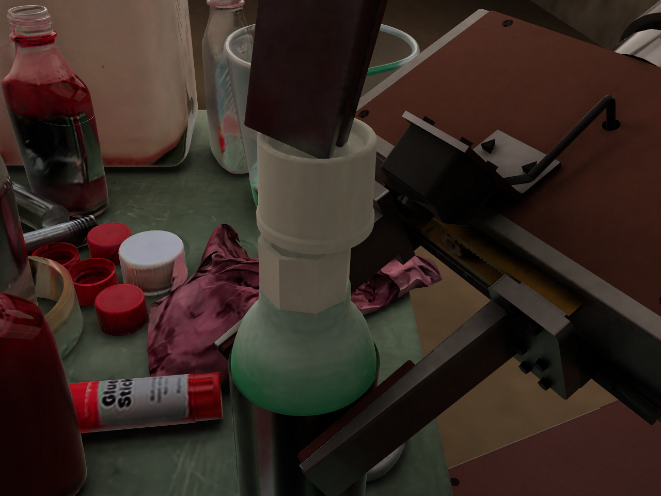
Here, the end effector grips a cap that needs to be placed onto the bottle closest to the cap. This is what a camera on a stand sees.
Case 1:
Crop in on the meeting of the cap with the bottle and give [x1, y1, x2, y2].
[180, 100, 390, 310]
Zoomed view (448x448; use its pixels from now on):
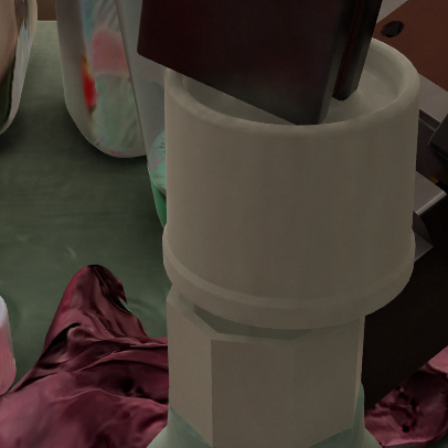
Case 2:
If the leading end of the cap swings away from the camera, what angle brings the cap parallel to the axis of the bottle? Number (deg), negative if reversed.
0
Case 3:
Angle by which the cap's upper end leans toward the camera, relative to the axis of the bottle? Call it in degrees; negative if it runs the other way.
0
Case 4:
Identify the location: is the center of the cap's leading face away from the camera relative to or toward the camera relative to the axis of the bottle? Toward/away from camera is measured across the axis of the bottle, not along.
Away
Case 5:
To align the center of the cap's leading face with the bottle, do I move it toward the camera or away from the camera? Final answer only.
Toward
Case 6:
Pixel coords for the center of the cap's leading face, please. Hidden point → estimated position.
(288, 263)
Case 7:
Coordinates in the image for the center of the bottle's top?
(268, 287)
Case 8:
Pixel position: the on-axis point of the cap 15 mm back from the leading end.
(291, 157)
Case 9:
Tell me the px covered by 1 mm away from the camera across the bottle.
4.4
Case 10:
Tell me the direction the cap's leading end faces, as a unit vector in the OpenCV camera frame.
[-0.03, 0.82, 0.58]
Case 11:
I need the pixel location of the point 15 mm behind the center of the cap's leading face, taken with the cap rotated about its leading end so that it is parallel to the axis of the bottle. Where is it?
(291, 157)
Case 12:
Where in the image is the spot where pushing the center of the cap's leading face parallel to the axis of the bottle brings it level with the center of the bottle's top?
(288, 282)
